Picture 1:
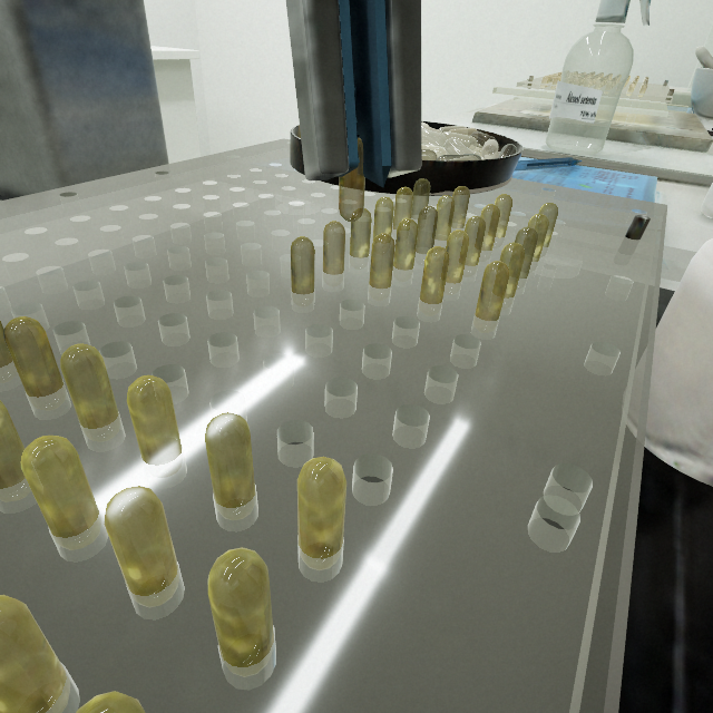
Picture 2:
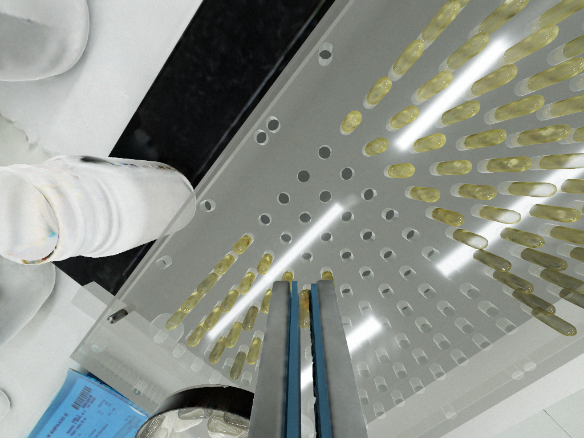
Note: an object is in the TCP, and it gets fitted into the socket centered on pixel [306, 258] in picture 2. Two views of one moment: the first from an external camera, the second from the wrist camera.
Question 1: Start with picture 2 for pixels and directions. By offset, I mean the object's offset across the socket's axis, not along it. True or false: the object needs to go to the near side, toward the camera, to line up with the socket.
True
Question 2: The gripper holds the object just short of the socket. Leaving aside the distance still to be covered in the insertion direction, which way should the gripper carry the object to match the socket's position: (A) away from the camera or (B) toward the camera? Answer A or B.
B
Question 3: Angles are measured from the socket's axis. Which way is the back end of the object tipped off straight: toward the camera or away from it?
The back end is tipped away from the camera.
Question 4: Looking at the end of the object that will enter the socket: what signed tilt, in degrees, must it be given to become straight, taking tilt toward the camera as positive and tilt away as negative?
-3°
